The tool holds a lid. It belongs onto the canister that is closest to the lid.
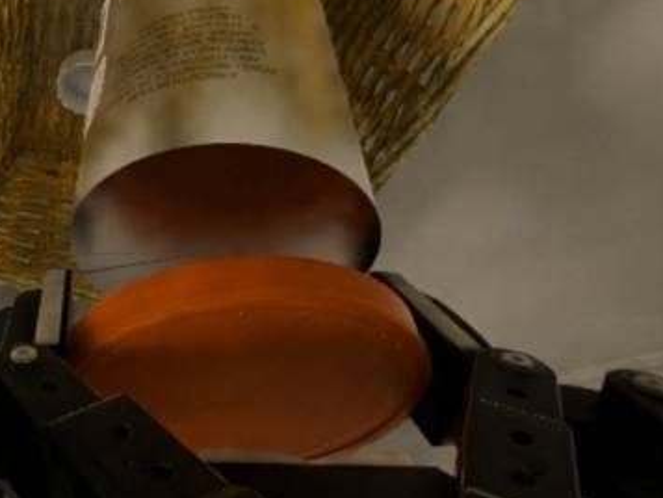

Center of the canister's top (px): (218, 251)
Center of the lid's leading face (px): (230, 364)
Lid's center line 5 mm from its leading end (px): (234, 385)
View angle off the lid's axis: 61 degrees
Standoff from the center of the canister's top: 26 mm
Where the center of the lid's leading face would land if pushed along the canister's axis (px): (225, 268)

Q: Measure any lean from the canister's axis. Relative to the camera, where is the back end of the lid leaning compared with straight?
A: Toward the camera

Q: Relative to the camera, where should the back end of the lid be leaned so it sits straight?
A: Away from the camera

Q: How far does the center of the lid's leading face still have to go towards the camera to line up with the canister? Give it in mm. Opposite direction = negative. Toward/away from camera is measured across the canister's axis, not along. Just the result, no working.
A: 7

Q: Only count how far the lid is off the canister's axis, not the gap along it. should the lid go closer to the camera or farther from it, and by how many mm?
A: closer to the camera, 7 mm

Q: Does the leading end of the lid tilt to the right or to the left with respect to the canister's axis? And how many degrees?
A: 7 degrees left

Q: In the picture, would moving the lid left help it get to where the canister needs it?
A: Yes

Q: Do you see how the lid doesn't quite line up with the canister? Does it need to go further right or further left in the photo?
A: It needs to go further left.
